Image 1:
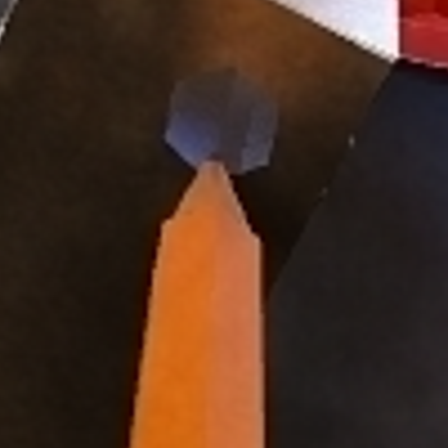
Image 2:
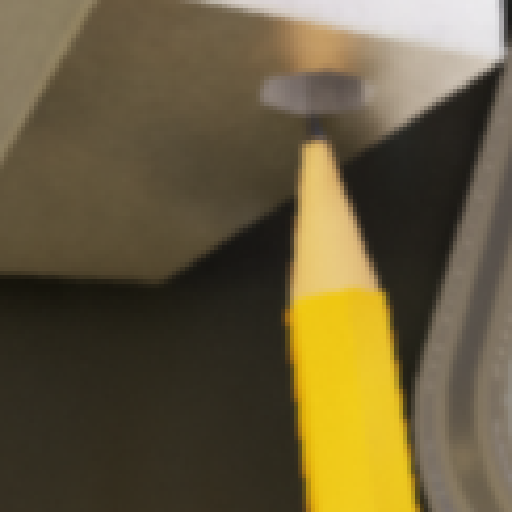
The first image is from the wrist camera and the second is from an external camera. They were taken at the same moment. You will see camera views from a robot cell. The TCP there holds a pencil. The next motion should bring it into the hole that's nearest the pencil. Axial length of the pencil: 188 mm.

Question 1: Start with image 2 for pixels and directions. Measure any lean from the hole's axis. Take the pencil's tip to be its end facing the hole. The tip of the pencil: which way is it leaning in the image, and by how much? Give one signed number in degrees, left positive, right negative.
5.7°
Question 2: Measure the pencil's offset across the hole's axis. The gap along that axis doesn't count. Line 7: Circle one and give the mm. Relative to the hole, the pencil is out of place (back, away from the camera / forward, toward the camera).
Back, away from the camera, 2.5 mm
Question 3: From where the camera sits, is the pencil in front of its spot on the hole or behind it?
behind
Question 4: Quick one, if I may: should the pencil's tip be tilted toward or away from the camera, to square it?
Toward
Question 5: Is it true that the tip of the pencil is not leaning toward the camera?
Yes
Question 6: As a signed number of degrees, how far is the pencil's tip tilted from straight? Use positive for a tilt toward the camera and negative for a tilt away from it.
-3.3°
